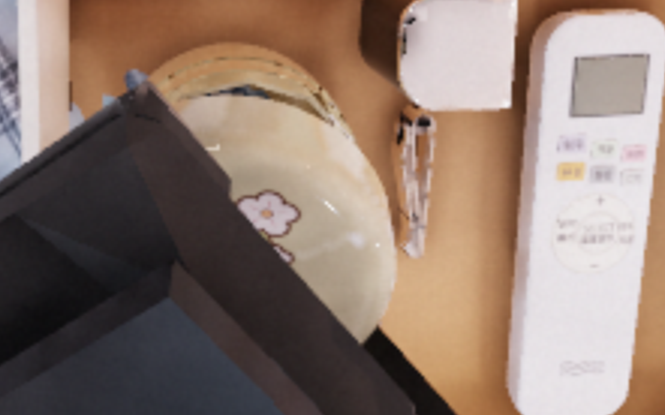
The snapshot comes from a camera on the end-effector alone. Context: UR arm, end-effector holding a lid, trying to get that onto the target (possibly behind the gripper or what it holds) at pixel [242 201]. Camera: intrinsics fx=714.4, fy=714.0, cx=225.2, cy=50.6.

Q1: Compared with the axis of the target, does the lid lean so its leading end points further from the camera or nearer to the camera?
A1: nearer
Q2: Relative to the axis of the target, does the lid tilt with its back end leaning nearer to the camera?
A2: no
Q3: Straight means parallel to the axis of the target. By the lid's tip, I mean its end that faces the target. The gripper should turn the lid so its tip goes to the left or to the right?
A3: So the tip goes to the left.
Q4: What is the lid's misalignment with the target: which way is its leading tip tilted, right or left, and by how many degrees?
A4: Right, 14 degrees
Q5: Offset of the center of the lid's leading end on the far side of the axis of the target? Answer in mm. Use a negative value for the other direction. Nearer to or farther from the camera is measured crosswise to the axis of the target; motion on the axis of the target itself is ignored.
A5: -3
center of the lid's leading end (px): [235, 225]
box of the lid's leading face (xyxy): [87, 95, 389, 334]
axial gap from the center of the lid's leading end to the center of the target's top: 19 mm
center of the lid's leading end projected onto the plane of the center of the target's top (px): [228, 194]
